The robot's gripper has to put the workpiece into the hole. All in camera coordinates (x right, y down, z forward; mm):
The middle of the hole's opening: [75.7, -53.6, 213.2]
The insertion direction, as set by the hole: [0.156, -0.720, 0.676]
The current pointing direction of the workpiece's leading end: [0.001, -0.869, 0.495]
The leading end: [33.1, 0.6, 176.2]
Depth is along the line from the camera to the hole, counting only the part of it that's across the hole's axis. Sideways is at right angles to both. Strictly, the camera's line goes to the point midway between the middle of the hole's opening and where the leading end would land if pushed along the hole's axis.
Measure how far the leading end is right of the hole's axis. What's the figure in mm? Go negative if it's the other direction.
-33

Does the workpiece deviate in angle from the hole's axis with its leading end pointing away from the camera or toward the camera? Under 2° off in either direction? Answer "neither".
toward

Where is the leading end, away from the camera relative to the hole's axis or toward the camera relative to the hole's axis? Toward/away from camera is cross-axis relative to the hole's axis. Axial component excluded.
away

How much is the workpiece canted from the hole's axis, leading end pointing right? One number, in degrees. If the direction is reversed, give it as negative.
-5
